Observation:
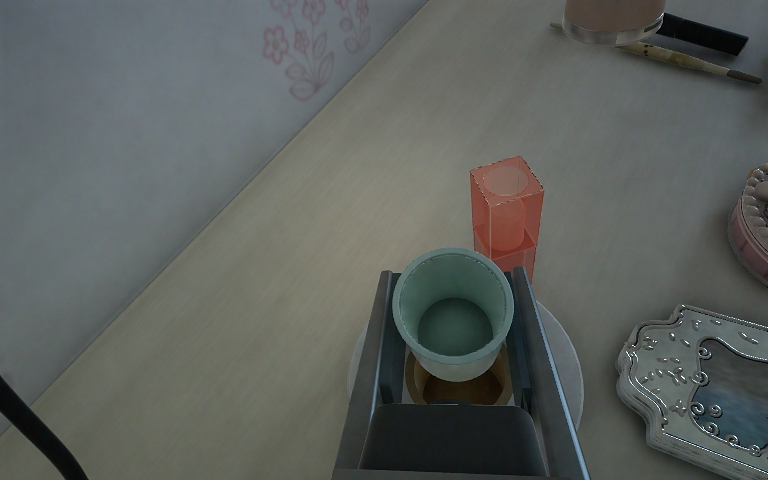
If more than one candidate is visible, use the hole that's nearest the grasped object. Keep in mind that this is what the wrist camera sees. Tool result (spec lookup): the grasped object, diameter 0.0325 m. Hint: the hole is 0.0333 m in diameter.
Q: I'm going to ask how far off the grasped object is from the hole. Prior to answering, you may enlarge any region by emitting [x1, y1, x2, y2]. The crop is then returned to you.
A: [340, 170, 650, 480]
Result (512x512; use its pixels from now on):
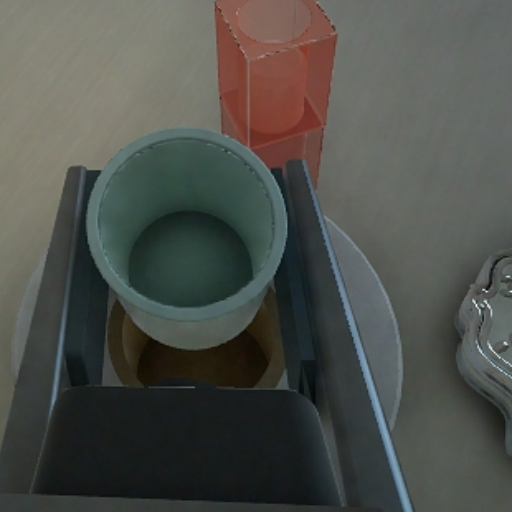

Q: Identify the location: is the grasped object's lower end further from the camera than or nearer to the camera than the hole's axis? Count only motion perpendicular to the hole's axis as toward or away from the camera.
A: Further

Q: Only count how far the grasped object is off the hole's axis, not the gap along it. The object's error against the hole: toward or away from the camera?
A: Away

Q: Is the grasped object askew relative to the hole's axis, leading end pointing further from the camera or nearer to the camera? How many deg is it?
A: 16° further

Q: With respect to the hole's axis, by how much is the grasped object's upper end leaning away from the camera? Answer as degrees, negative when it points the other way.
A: -16
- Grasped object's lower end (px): (189, 274)
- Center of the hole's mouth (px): (196, 332)
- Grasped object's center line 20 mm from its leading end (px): (187, 254)
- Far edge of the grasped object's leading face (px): (180, 203)
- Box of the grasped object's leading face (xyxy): [116, 202, 265, 350]
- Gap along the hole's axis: 9.2 mm
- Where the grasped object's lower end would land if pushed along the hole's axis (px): (192, 291)
